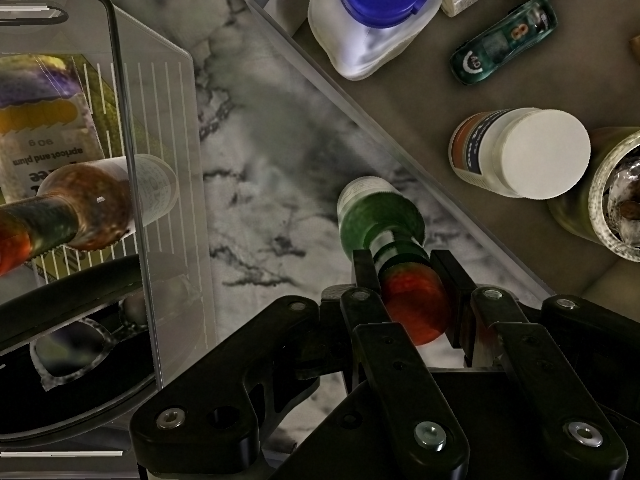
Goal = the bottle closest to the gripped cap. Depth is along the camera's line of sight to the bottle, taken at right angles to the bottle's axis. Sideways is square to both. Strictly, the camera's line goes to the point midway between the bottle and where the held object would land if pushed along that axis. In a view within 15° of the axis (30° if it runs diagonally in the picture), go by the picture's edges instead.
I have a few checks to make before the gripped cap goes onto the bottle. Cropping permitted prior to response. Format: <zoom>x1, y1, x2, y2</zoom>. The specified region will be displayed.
<zoom>360, 210, 490, 340</zoom>
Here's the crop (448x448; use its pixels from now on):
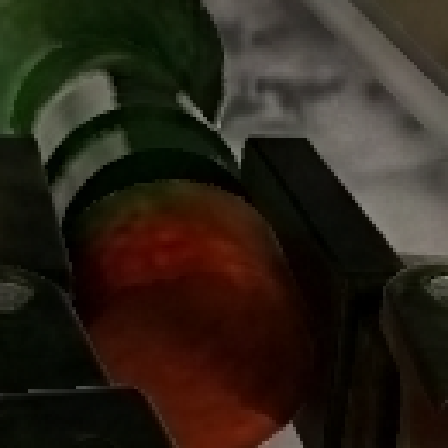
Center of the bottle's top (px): [159, 245]
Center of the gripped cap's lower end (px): [160, 283]
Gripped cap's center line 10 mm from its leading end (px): [178, 341]
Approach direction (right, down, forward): [0.03, -0.24, 0.97]
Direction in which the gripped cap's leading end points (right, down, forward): [-0.01, -0.48, 0.88]
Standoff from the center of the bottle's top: 9.4 mm
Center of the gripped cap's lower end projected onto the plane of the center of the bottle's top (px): [145, 253]
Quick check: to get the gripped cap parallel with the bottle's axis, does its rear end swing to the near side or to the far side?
Near side
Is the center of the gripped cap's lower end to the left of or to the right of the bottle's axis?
Left
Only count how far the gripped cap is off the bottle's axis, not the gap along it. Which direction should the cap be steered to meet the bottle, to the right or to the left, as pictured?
It should be steered to the right.
